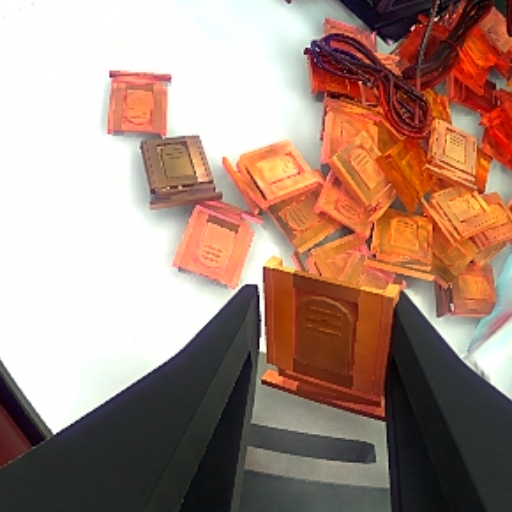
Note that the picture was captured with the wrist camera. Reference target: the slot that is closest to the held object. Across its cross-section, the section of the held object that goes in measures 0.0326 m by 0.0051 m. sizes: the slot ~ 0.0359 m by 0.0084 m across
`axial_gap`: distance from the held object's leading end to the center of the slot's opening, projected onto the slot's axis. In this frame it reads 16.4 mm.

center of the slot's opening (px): (309, 445)
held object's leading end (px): (324, 398)
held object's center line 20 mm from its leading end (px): (327, 336)
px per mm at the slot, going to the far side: 2.8
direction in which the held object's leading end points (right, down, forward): [-0.02, 0.95, 0.30]
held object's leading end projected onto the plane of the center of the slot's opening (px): (309, 438)
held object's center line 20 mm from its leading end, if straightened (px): (347, 338)
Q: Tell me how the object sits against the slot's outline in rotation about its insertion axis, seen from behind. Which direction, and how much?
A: Clockwise, 23 degrees
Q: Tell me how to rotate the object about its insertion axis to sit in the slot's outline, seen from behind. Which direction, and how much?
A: Counterclockwise, 23 degrees
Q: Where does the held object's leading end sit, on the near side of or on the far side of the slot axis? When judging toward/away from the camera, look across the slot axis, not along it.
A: far side
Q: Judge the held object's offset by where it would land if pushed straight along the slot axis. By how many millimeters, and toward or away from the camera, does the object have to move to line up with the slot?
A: 2.2 mm toward the camera.
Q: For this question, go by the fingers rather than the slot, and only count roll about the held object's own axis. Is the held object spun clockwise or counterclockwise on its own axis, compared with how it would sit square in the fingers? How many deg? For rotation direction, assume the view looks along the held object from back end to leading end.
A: 22 degrees clockwise
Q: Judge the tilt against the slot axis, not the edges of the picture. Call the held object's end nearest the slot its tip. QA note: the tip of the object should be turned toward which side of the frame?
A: Left
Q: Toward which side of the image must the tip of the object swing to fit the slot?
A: Left
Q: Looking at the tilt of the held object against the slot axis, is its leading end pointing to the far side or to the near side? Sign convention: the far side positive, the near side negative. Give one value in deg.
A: 4
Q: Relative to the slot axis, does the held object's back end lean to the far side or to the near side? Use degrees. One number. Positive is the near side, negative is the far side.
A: 4
